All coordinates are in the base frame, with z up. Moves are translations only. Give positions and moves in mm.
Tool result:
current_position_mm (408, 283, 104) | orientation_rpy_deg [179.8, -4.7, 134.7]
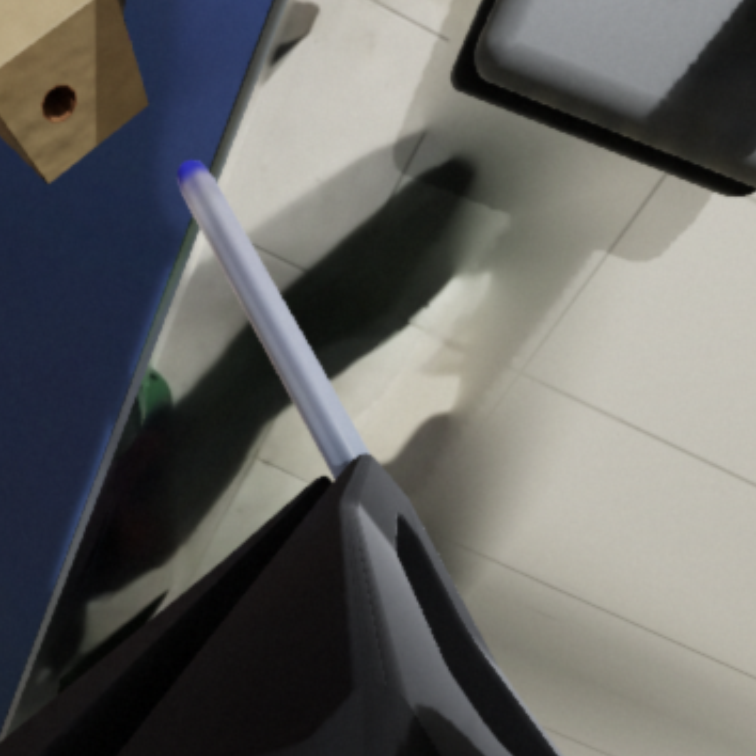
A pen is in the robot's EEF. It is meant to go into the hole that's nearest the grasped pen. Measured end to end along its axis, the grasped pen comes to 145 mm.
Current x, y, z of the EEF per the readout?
(408, 283, 104)
